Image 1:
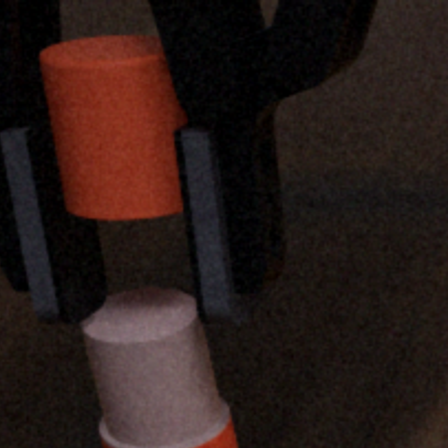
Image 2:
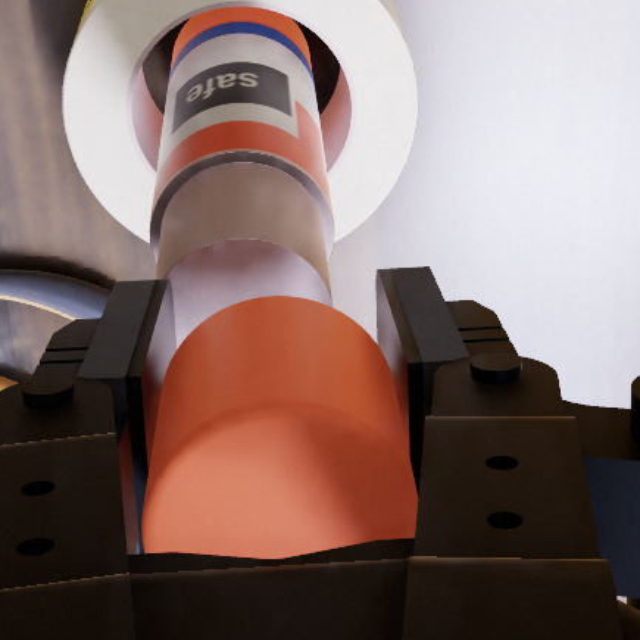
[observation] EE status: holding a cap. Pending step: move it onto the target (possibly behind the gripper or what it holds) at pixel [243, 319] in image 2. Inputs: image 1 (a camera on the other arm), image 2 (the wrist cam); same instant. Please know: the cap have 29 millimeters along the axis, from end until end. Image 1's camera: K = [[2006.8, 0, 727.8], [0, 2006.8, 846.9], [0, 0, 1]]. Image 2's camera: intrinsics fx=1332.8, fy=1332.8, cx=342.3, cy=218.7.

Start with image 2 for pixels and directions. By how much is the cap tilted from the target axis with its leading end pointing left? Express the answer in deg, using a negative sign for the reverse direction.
-1
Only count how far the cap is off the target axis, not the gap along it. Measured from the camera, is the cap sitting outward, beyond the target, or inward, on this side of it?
Inward
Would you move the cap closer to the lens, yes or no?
No
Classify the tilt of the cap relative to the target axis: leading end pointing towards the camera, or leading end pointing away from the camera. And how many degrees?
away, 10 degrees
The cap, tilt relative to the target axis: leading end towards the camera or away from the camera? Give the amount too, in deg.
away, 10 degrees
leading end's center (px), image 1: (137, 201)
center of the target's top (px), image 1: (139, 314)
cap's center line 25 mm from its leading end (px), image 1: (114, 67)
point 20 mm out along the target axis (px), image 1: (117, 220)
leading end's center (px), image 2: (278, 405)
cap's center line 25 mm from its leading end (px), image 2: (281, 515)
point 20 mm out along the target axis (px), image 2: (243, 406)
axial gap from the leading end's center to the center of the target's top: 0.0230 m
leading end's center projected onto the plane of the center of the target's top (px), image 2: (273, 304)
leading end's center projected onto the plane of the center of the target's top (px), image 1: (162, 310)
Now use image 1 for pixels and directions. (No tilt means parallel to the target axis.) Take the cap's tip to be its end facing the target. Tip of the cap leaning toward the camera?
Yes
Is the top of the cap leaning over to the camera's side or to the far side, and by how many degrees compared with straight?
To the far side, 9 degrees.
